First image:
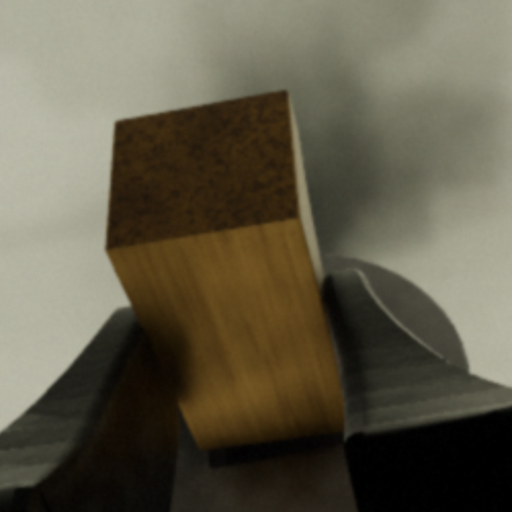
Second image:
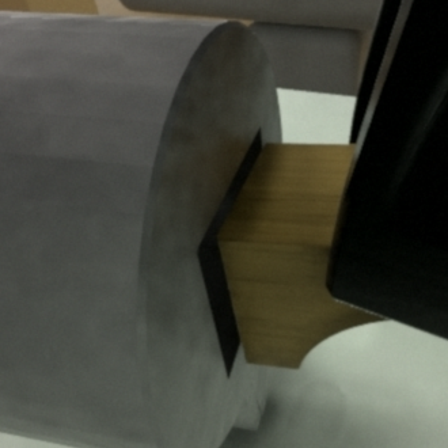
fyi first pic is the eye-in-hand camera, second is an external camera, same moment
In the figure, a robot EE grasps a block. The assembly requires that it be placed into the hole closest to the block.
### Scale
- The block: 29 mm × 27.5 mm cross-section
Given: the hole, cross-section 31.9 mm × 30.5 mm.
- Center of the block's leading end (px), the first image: (272, 376)
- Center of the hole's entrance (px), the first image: (287, 384)
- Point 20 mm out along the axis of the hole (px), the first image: (266, 317)
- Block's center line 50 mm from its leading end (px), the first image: (212, 202)
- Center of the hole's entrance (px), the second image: (244, 252)
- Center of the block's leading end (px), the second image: (256, 250)
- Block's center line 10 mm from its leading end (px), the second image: (312, 254)
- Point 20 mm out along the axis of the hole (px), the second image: (362, 267)
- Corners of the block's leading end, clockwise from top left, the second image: (266, 141), (279, 257), (245, 364), (215, 238)
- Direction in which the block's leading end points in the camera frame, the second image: [-0.98, -0.08, 0.18]
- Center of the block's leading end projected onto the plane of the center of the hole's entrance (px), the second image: (248, 250)
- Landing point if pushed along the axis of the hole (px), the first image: (273, 380)
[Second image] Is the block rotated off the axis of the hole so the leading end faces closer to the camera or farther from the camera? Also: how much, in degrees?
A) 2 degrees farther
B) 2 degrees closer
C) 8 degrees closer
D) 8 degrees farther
A
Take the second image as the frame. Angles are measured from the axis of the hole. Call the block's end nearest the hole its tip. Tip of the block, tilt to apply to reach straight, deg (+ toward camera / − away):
2°
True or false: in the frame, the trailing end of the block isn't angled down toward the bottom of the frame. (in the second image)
True
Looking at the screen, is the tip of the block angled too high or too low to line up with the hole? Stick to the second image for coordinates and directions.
Too low
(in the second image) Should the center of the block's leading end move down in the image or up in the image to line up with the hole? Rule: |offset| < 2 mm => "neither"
neither
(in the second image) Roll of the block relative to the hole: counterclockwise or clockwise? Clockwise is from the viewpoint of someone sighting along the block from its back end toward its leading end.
Clockwise
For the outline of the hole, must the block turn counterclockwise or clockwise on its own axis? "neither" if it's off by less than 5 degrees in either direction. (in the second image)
neither
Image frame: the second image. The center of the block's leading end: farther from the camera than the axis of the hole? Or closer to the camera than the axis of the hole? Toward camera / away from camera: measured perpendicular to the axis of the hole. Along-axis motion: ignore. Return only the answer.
Farther
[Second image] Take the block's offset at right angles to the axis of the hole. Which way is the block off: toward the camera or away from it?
Away from the camera, 3 mm.
